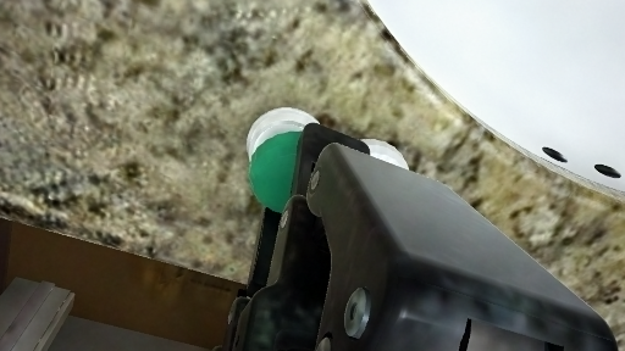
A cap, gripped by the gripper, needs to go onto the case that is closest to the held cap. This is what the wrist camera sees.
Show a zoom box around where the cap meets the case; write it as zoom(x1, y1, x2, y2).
zoom(250, 50, 450, 250)
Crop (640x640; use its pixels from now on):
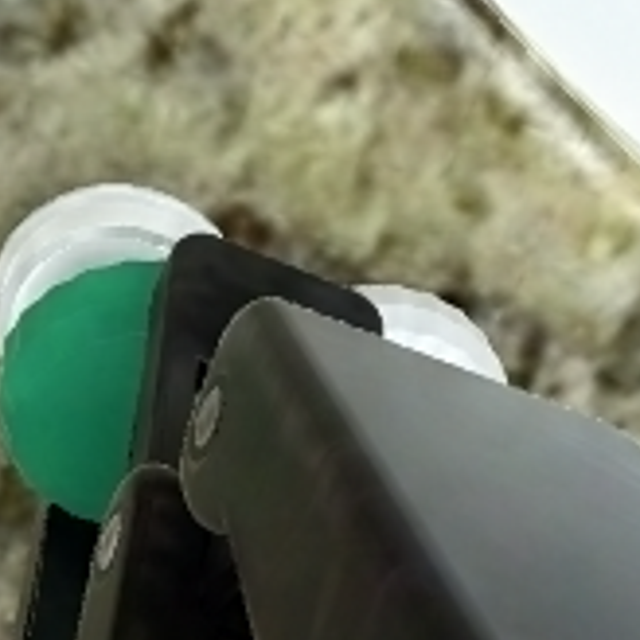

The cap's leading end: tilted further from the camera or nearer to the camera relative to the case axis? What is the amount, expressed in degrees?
18° nearer

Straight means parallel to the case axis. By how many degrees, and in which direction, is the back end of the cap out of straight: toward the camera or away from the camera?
18°, away from the camera

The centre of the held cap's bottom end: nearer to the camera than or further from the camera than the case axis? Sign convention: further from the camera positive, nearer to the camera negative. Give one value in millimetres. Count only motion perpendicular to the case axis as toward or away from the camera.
-3.4

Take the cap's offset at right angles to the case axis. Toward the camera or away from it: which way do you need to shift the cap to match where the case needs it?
Away

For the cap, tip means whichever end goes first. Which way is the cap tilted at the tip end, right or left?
Left

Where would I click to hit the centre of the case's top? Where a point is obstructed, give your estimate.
(115,337)

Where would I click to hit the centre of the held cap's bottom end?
(154,374)

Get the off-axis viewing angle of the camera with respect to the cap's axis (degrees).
45

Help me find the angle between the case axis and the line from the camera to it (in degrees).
25

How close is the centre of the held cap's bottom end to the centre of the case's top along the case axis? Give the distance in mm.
15.7 mm

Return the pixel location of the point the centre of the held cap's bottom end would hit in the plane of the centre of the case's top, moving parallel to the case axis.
(155,312)
